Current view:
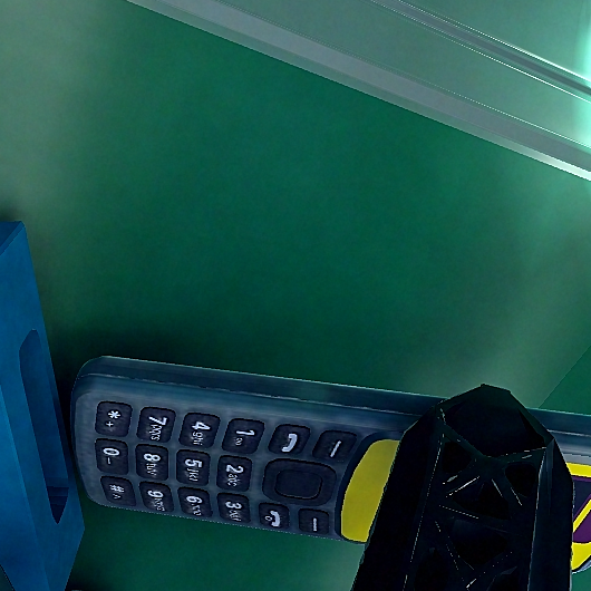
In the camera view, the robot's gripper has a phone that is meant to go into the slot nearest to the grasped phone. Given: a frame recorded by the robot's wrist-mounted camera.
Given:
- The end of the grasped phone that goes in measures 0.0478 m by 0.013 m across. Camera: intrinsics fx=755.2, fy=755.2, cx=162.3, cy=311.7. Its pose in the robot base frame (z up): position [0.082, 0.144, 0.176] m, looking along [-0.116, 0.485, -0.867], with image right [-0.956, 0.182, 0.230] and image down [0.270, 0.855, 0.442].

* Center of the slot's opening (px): (46, 428)
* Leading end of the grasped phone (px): (75, 431)
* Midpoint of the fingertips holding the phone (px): (467, 480)
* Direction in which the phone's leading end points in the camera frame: [-0.99, -0.11, 0.12]
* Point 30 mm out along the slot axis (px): (178, 430)
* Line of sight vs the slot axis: 71°
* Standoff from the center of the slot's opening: 3.2 mm
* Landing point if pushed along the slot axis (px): (62, 431)
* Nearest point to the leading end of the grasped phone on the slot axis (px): (60, 428)
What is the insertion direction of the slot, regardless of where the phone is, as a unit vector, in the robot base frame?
[0.92, -0.08, -0.38]
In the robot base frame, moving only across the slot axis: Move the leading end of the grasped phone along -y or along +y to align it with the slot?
-y
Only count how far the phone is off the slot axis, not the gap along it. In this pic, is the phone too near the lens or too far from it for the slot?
Too far
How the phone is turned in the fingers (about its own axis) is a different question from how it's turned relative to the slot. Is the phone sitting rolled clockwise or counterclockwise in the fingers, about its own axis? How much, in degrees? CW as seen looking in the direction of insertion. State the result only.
Counterclockwise, 11°
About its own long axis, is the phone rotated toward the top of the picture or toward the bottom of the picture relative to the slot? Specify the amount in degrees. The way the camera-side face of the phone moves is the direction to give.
Down, 15°
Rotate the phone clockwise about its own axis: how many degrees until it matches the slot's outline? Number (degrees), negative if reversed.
15
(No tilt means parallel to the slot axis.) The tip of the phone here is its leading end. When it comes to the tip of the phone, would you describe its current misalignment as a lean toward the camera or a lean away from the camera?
Toward
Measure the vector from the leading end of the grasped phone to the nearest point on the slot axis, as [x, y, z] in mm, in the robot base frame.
[2.6, -7.8, 8.2]
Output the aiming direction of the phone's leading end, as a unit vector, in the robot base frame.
[0.90, -0.22, -0.38]
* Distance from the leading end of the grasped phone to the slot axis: 11.6 mm
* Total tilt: 8°
